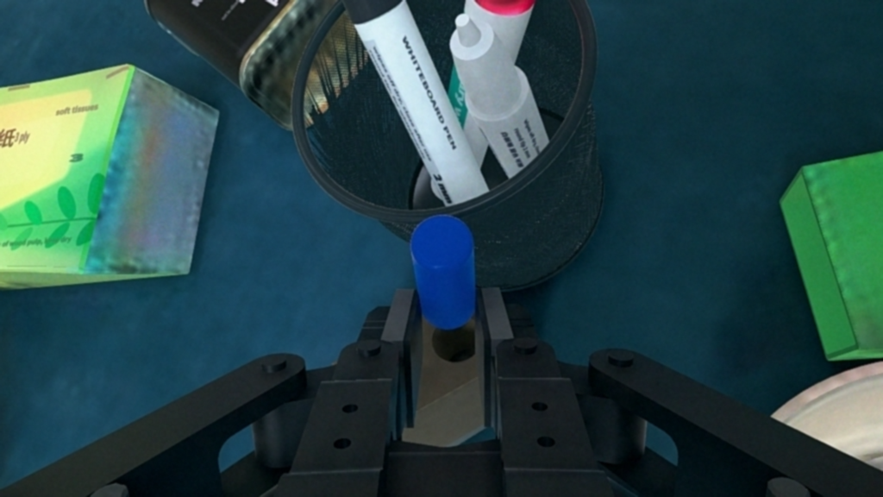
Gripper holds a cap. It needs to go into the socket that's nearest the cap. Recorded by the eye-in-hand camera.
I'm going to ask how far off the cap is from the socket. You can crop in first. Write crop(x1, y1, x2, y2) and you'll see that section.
crop(260, 110, 570, 420)
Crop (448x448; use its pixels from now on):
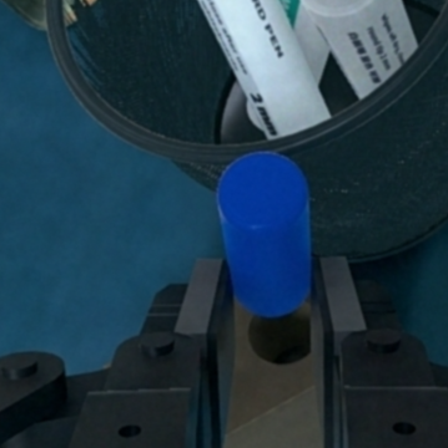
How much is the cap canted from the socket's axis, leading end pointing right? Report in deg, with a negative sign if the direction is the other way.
-5
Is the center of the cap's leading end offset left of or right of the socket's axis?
Right
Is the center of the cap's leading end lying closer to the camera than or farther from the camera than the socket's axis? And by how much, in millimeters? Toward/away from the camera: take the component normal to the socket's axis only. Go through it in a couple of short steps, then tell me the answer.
Leading end at [271, 278], socket at [284, 329]
Gap along the axis ≈ 26.5 mm
Pushed straight in, it lands at [293, 337]
Its miss has a component of 10.5 px closer to the camera
Scale that way ≈ 3.85 px/mm
Offset = 10.5 / 3.85 = 2.7 mm
Final answer: Closer, 2.7 mm
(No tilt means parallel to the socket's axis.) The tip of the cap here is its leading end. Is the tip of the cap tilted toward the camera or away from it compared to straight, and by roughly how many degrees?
Away from the camera, 14°
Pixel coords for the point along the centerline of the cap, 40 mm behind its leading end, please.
[262, 194]
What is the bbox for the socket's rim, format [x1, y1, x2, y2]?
[248, 297, 321, 364]
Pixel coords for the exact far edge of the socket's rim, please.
[273, 299]
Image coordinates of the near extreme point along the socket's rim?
[296, 361]
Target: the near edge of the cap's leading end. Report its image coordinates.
[284, 315]
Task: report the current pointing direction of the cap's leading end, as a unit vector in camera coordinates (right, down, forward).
[0.04, 0.42, 0.91]
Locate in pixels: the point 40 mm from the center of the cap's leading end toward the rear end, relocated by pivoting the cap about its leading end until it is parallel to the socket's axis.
[225, 154]
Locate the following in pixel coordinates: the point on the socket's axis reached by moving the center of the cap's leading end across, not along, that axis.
[261, 270]
